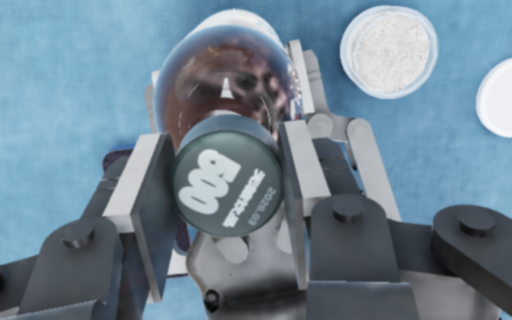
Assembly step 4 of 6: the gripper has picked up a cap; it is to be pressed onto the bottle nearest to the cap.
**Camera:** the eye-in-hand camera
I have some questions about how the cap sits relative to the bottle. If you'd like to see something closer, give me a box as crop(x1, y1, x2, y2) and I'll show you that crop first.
crop(140, 70, 340, 270)
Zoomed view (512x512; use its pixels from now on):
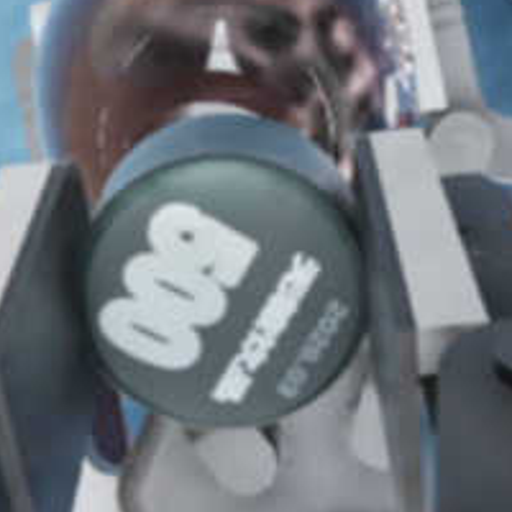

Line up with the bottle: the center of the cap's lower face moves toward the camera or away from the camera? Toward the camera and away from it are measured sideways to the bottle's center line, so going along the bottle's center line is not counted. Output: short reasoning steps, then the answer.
Leading end at (228, 241), bottle at (210, 196)
Gap along the axis ≈ 23.2 mm
Pushed straight on, it lands at (235, 172)
Its miss has a component of 26.6 px toward the camera
Scale that way ≈ 7.61 px/mm
Offset = 26.6 / 7.61 = 3.5 mm
Final answer: Away

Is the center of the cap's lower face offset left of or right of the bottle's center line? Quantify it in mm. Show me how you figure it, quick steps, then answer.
Leading end at (228, 241), bottle at (210, 196)
Gap along the axis ≈ 23.2 mm
Pushed straight on, it lands at (235, 172)
Its miss has a component of 22.3 px right
Scale that way ≈ 8.06 px/mm
Offset = 22.3 / 8.06 = 2.8 mm
Final answer: Right, 2.8 mm

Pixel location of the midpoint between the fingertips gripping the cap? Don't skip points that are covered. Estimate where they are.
(223, 263)

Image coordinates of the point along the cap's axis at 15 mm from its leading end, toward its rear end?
(223, 300)

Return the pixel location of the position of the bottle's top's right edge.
(306, 209)

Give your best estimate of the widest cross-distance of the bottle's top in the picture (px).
194 px

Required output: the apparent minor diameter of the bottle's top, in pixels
181 px

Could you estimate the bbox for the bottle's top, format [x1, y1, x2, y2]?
[113, 102, 306, 284]

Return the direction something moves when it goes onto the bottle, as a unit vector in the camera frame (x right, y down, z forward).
[-0.02, -0.36, 0.93]

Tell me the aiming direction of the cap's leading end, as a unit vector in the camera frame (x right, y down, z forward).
[-0.02, -0.35, 0.94]

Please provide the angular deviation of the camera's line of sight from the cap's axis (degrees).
21°

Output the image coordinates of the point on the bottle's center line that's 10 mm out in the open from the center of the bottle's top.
(205, 224)

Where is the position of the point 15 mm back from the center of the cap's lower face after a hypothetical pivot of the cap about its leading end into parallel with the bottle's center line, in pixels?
(222, 301)

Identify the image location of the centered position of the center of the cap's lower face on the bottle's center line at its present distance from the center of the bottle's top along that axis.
(198, 268)
